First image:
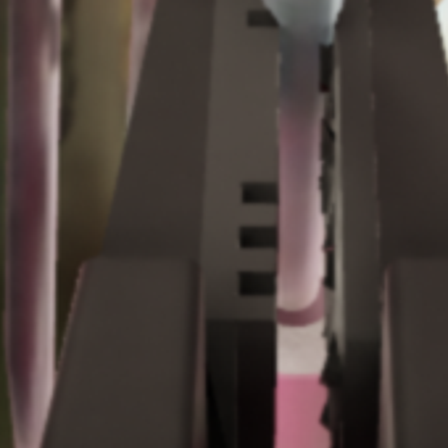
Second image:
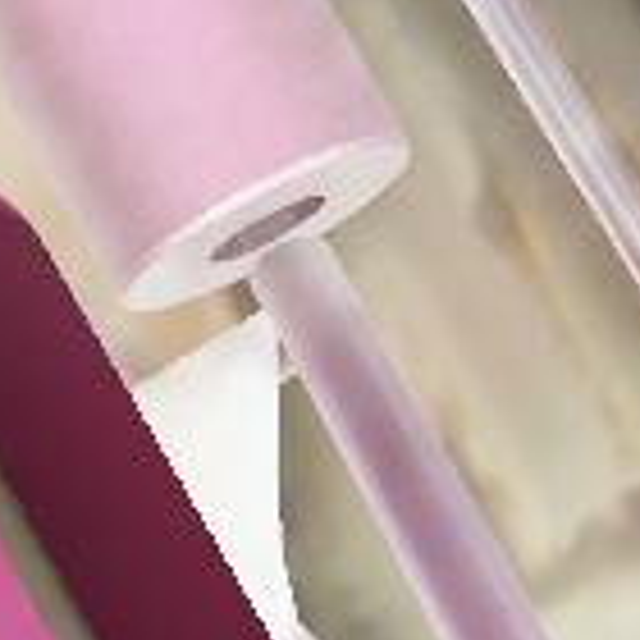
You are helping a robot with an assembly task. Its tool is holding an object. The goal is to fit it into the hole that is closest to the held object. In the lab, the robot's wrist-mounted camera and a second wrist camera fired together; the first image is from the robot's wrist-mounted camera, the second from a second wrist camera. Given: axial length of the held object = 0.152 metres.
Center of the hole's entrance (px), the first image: (292, 295)
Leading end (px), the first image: (292, 285)
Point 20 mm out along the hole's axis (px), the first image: (313, 140)
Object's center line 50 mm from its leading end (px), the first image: (294, 58)
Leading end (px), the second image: (289, 265)
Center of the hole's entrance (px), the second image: (268, 229)
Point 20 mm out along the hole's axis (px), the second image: (445, 546)
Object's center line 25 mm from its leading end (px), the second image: (492, 626)
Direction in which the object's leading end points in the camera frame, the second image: [-0.46, -0.77, 0.44]
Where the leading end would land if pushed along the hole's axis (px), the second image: (267, 225)
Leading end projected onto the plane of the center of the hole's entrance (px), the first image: (289, 303)

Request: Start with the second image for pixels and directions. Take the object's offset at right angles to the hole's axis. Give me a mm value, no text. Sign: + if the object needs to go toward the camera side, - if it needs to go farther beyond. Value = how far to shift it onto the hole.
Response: -1.0

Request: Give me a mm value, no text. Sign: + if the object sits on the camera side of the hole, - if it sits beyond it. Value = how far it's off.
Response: 1.0

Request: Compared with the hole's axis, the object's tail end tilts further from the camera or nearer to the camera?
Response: Nearer

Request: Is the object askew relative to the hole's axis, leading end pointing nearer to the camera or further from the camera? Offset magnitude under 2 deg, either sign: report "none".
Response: Further
